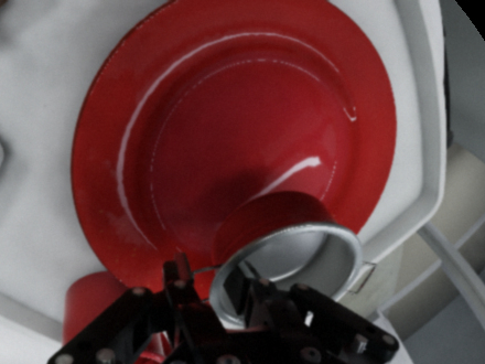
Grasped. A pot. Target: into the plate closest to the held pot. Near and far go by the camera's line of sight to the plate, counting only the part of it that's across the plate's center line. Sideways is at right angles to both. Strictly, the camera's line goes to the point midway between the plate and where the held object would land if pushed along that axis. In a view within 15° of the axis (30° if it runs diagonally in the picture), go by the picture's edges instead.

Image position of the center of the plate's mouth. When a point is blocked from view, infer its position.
(277, 178)

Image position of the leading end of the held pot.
(272, 241)

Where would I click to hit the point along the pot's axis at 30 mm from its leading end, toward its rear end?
(286, 276)

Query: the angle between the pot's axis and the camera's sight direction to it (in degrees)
50°

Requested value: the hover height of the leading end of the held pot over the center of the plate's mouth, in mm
21.5 mm

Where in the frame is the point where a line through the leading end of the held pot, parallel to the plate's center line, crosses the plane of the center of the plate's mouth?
(259, 222)

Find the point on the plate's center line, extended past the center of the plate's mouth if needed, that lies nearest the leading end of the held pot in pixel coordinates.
(294, 195)

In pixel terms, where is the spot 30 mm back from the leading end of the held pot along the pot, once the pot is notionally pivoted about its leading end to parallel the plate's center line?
(293, 272)

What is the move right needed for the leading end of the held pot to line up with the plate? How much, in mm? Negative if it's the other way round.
30.0

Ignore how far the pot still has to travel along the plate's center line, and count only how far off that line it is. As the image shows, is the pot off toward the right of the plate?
No

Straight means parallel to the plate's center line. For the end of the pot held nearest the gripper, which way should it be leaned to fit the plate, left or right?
right

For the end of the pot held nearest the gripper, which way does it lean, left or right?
left

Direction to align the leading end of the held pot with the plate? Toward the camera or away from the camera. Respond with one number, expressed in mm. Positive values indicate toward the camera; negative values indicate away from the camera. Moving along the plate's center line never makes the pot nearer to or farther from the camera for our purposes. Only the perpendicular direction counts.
19.6

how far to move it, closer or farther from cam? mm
closer, 19.6 mm
